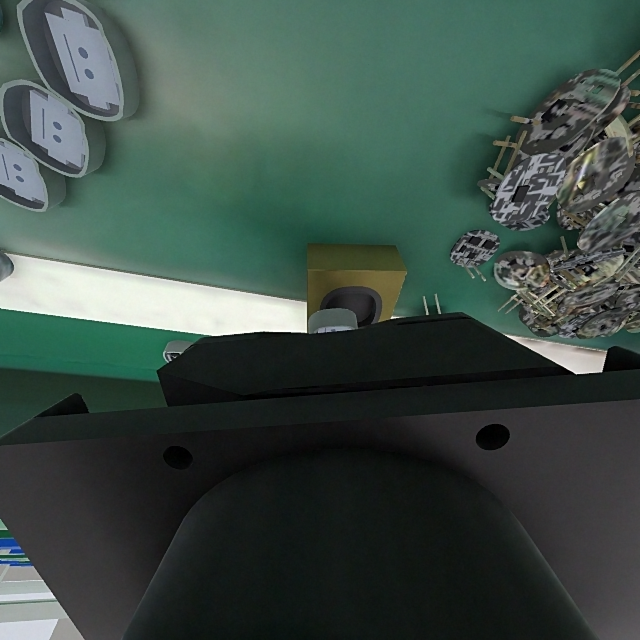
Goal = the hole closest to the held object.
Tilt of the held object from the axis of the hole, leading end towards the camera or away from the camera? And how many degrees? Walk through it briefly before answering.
If it were straight, the held object would be seen about 47° from end-on
It's seen about 64° from end-on
Its tail end leans 64 - 47 = 17° away from the camera, so its leading end points towards the camera
So: Towards, 17°
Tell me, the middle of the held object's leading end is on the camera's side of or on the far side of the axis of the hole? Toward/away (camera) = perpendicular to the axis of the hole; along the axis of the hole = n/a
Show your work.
Leading end at [332, 321], hole at [350, 313]
Gap along the axis ≈ 9.7 mm
Pushed straight in, it lands at [330, 308]
Its miss has a component of 7.3 px towards the camera
Scale that way ≈ 1.26 px/mm
Offset = 7.3 / 1.26 = 5.8 mm
So: Camera's side
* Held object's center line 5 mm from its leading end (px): [332, 329]
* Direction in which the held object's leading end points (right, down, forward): [-0.06, -0.89, 0.45]
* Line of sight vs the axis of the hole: 45°
